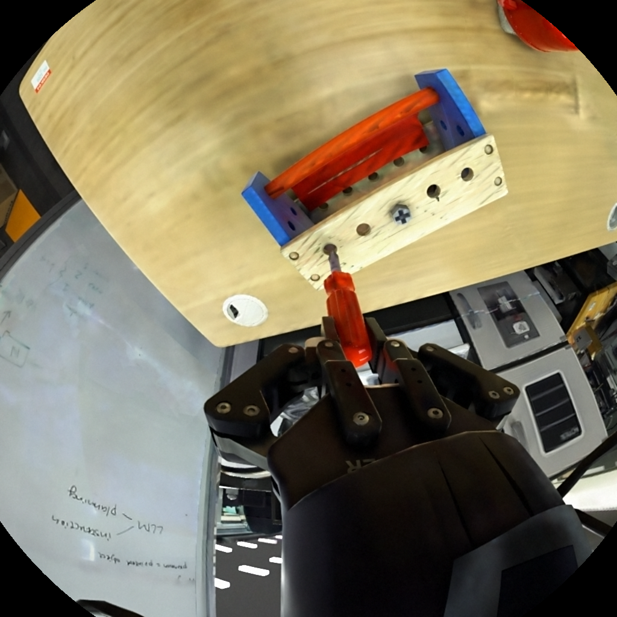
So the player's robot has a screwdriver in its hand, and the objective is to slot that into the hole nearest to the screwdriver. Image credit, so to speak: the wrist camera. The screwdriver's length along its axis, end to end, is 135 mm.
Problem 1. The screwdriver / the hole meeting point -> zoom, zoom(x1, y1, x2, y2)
zoom(290, 210, 390, 310)
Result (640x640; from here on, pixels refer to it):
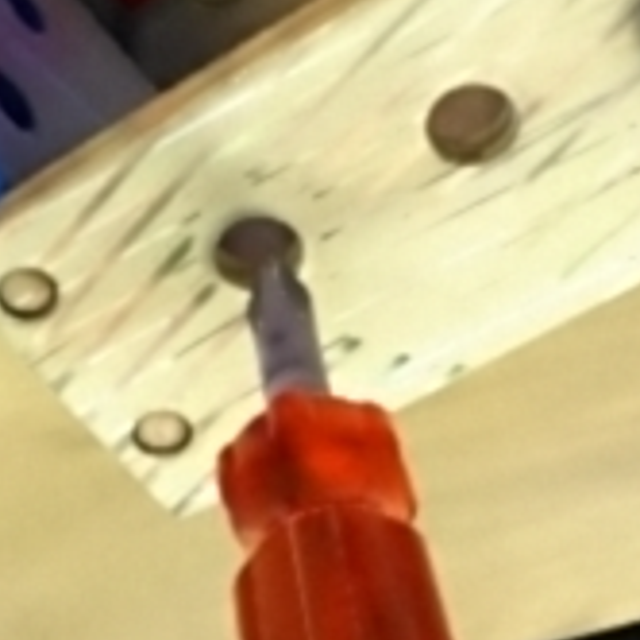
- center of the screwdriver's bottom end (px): (271, 270)
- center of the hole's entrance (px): (259, 255)
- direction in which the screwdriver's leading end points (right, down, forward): [-0.02, -0.64, 0.77]
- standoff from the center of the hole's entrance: 9.4 mm
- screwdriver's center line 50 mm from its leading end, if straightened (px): (299, 485)
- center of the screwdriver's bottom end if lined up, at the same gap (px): (263, 288)
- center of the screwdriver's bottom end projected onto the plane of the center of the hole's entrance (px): (267, 236)
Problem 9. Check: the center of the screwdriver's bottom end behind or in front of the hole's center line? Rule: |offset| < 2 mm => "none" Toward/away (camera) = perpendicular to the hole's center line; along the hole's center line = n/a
in front
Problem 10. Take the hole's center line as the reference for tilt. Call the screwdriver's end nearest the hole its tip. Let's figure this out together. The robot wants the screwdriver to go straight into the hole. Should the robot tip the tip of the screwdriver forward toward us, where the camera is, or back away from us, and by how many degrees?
Forward toward us, 7 degrees.
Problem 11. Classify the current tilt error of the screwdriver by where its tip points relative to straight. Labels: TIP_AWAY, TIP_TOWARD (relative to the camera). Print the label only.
TIP_AWAY
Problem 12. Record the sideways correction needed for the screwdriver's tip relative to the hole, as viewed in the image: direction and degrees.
Right, 2°
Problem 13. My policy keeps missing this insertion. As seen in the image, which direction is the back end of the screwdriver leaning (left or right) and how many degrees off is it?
Right, 2 degrees
